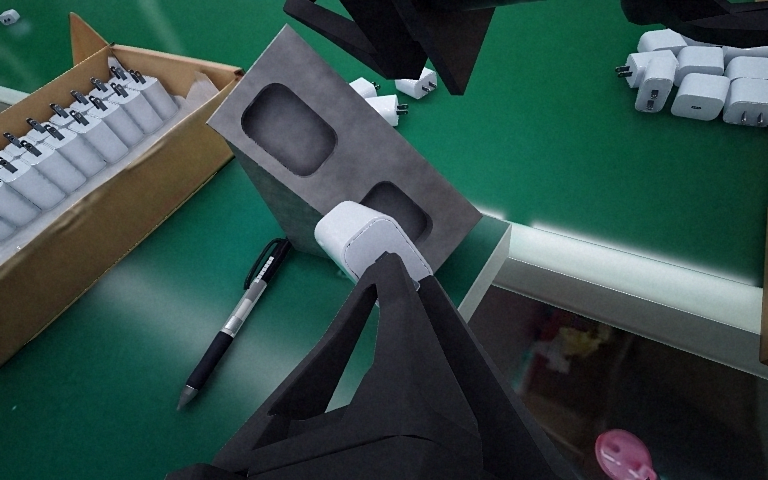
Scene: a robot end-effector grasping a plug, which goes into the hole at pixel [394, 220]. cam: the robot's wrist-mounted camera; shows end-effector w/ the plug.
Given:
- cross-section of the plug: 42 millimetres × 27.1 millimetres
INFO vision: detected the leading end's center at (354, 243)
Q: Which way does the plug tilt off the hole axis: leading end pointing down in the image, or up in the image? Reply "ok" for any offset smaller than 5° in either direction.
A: ok

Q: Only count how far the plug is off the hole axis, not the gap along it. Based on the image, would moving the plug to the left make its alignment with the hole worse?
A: Yes

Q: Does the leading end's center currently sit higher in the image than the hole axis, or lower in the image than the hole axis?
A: Lower

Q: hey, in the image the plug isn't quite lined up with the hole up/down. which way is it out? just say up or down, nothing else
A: down

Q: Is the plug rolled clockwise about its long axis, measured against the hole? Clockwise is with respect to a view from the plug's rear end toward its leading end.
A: Yes

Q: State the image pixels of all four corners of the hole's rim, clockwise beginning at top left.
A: (383, 173), (438, 224), (404, 264), (347, 217)

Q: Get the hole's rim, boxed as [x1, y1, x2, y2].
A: [347, 173, 438, 264]

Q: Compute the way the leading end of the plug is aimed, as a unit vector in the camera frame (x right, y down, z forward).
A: [-0.40, -0.22, 0.89]

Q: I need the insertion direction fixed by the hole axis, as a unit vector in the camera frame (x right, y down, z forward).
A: [-0.25, -0.25, 0.93]

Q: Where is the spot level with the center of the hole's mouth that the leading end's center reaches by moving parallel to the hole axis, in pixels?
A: (344, 228)
